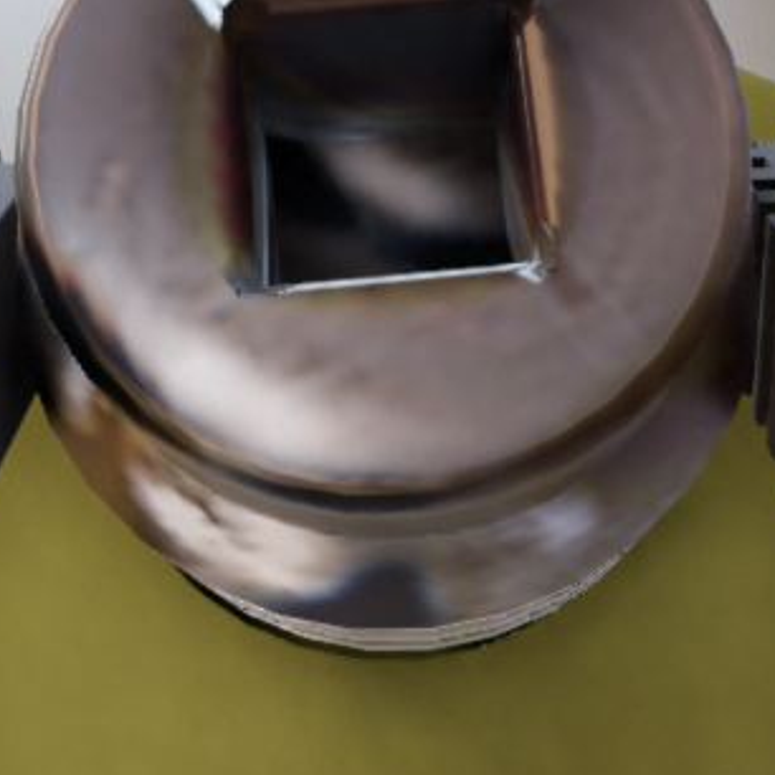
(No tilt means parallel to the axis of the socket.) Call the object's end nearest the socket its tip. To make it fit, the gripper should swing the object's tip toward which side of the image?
Left
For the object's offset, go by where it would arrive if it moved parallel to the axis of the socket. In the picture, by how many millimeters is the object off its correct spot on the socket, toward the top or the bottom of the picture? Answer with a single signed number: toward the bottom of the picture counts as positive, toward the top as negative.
+0.8 mm
